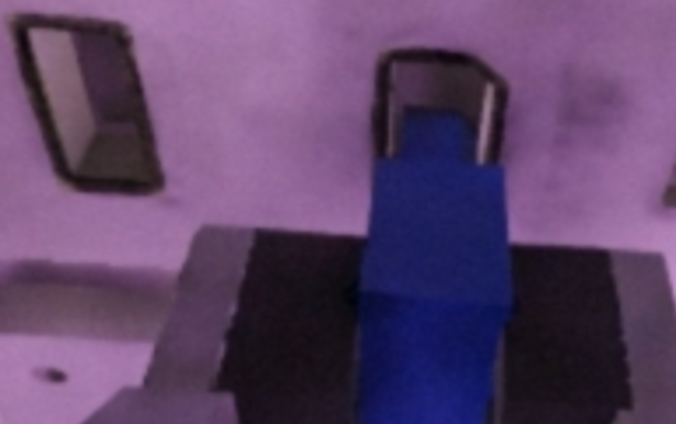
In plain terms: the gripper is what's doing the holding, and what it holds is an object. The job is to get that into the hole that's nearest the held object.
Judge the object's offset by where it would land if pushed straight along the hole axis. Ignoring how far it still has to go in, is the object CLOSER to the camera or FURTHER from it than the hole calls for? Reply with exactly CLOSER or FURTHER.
FURTHER
